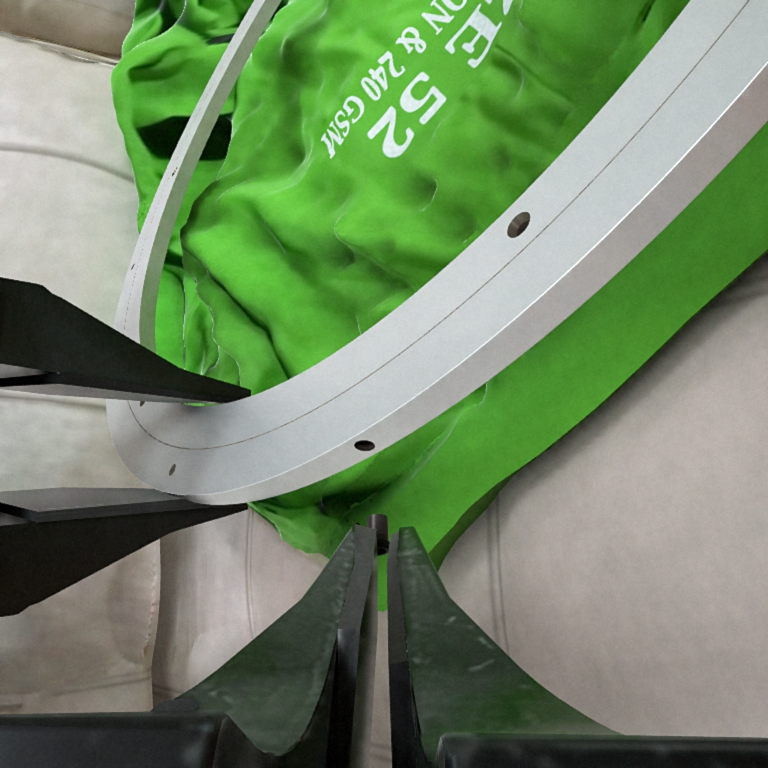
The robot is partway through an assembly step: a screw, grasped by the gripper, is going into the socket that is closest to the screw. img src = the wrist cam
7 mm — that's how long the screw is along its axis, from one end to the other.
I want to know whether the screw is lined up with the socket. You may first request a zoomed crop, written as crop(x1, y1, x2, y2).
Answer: crop(300, 400, 470, 570)
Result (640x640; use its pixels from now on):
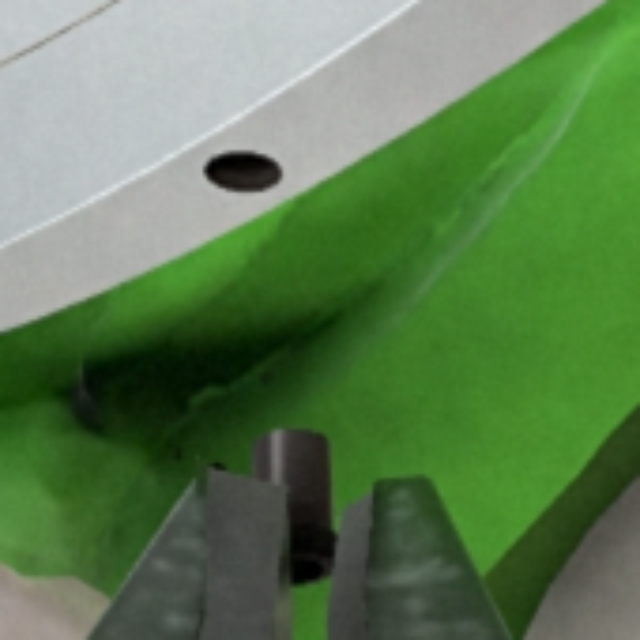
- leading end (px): [291, 446]
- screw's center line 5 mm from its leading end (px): [294, 533]
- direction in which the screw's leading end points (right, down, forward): [-0.04, -0.81, 0.59]
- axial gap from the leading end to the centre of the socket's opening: 16.0 mm
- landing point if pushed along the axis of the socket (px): [304, 188]
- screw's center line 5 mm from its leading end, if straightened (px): [286, 533]
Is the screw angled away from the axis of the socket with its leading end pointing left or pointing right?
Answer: left
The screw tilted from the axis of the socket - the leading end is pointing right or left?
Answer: left
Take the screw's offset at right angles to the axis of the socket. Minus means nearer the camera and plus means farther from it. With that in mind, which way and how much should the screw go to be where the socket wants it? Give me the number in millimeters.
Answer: -1.4 mm
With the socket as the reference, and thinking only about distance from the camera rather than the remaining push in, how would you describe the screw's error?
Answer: Further from the camera than the target
